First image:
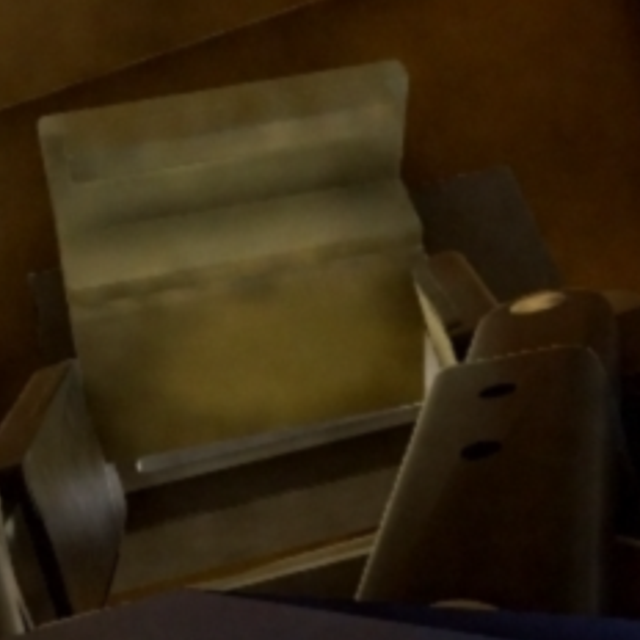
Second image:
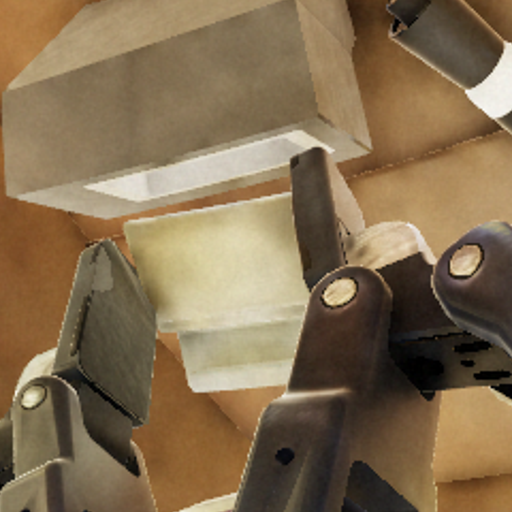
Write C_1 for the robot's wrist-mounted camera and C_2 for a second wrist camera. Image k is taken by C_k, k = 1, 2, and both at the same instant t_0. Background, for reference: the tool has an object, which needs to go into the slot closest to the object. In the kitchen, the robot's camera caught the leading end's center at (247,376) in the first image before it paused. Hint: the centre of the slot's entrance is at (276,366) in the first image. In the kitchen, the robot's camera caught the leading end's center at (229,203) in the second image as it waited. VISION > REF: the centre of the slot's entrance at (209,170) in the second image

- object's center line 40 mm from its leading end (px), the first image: (239,155)
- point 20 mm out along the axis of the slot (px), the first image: (277,301)
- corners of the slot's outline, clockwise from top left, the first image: (110,337), (402,268), (451,396), (139,474)
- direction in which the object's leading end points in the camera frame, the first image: [0.05, 0.75, 0.66]
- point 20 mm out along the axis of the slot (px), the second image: (222,257)
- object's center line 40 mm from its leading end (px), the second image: (265,379)
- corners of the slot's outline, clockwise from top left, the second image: (101,184), (283,137), (316,154), (148,197)
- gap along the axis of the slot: 9.3 mm
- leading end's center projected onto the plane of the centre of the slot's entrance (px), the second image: (222,161)
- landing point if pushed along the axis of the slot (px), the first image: (248,403)

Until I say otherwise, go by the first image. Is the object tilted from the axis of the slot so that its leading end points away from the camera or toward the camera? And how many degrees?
toward, 13 deg

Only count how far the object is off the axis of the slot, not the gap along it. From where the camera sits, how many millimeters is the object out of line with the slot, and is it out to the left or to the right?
4.1 mm, to the left

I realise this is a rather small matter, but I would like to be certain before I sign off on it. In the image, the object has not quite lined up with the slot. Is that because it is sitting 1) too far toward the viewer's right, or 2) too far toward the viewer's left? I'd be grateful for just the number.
2

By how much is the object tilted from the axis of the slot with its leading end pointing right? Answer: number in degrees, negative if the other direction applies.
0

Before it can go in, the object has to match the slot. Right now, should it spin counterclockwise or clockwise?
counterclockwise

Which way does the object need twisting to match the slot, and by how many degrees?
Counterclockwise, 2°

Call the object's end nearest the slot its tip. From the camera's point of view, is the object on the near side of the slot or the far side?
The near side.

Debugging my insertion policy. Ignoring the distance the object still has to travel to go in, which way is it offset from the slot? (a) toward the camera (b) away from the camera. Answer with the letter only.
a

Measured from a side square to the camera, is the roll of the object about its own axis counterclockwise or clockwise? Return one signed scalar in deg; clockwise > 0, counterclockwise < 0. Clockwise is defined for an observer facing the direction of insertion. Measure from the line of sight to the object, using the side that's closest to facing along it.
-11
